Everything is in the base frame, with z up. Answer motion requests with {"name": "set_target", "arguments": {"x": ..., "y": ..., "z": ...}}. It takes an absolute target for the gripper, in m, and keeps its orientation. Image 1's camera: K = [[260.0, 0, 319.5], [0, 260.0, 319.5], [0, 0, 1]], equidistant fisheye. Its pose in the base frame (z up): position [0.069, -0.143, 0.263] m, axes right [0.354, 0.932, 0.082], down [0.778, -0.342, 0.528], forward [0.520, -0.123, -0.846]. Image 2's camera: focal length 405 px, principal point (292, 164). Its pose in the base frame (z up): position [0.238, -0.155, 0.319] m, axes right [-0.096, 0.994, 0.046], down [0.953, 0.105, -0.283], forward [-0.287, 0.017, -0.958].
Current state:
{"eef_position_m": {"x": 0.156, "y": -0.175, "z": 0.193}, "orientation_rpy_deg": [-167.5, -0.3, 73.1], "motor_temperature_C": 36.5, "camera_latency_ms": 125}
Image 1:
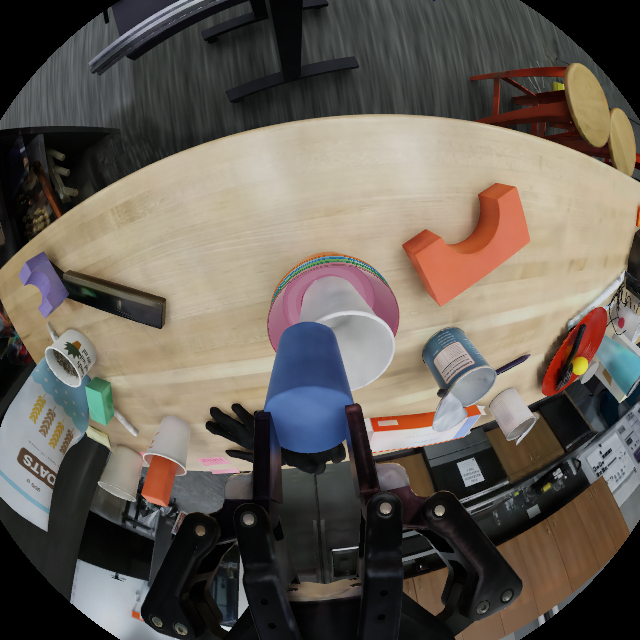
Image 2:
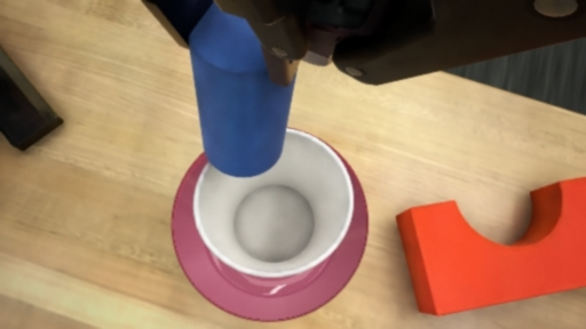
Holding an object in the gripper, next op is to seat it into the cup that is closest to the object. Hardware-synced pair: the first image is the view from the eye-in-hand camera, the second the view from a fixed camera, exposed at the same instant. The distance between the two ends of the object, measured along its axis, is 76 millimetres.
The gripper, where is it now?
{"x": 0.156, "y": -0.175, "z": 0.193}

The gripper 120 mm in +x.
{"name": "set_target", "arguments": {"x": 0.276, "y": -0.175, "z": 0.193}}
